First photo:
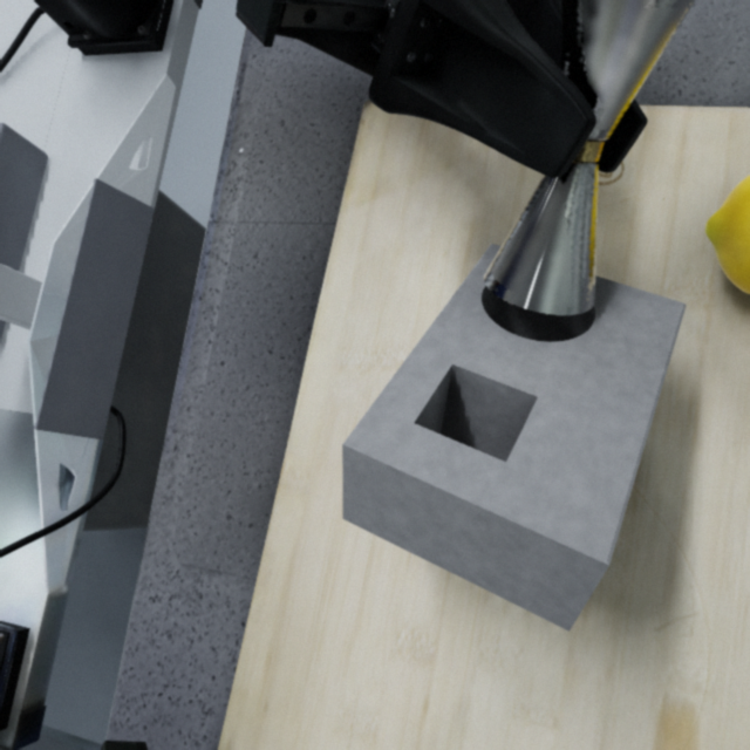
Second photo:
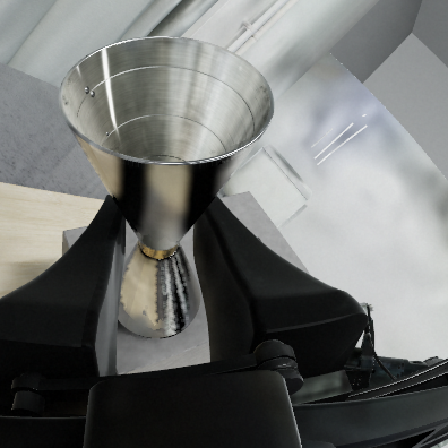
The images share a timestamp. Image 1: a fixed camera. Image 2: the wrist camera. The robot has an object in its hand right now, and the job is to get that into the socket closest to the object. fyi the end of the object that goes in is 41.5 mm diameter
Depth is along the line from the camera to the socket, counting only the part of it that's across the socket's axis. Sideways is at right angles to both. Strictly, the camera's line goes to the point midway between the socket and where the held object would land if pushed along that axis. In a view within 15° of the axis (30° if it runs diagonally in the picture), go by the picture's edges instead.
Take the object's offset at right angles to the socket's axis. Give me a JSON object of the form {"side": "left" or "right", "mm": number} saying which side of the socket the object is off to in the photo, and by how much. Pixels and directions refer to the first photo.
{"side": "left", "mm": 1.3}
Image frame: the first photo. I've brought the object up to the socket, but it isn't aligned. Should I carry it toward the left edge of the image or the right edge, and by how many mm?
The right edge, 1.3 mm
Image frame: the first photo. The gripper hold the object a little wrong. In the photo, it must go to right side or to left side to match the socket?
Right side
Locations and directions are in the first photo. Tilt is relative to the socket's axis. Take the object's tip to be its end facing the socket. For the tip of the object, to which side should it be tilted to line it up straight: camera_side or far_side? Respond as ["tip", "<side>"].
["tip", "far_side"]
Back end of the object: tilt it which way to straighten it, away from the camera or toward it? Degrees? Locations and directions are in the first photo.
Toward the camera, 12°
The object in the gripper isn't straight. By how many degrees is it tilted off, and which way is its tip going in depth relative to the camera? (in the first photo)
12°, tip toward the camera
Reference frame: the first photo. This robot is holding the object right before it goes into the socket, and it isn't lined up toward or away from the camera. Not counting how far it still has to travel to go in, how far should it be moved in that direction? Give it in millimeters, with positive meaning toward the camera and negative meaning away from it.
+1.4 mm
